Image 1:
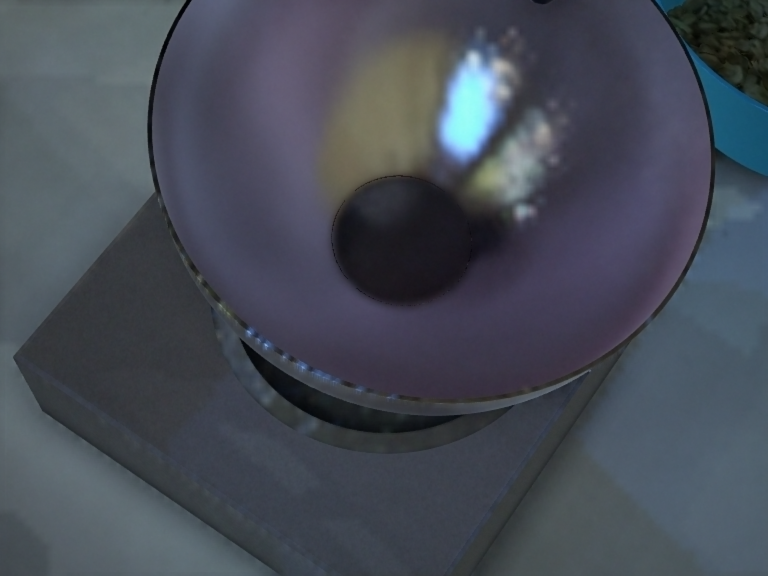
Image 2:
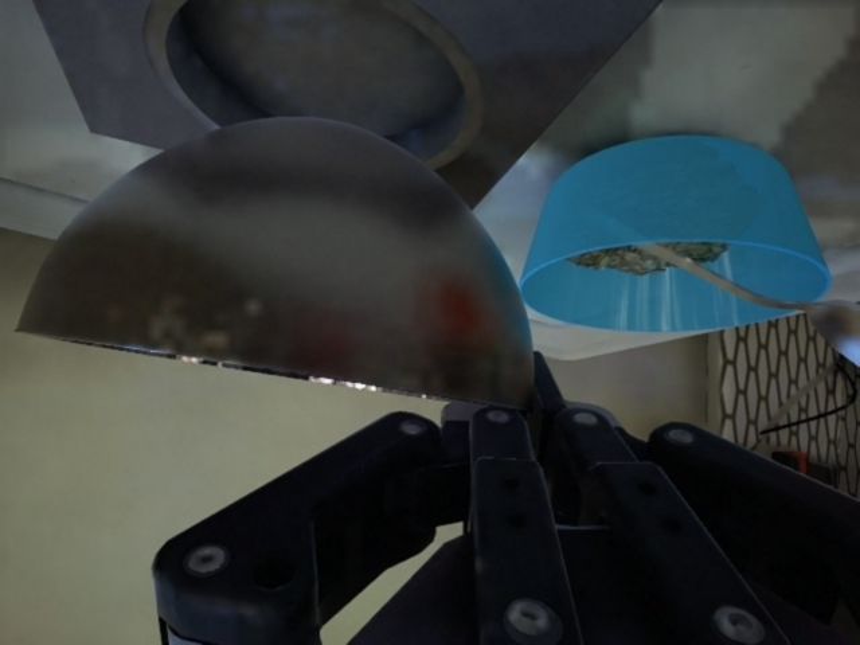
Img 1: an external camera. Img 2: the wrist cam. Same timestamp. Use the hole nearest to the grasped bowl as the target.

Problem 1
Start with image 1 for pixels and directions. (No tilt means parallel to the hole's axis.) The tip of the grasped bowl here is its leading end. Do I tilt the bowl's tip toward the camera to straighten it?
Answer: Yes.
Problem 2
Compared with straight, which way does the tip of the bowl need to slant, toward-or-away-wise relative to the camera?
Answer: Toward the camera
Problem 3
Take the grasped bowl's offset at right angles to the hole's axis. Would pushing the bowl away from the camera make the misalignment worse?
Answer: Yes
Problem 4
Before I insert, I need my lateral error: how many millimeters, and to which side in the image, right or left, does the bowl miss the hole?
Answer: 4 mm, right
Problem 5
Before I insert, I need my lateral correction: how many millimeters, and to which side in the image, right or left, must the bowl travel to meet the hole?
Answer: 4 mm, left
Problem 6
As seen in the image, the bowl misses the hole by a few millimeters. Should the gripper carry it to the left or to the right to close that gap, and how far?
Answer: To the left, 4 mm
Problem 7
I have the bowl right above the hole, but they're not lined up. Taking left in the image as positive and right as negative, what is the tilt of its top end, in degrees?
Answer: -6°
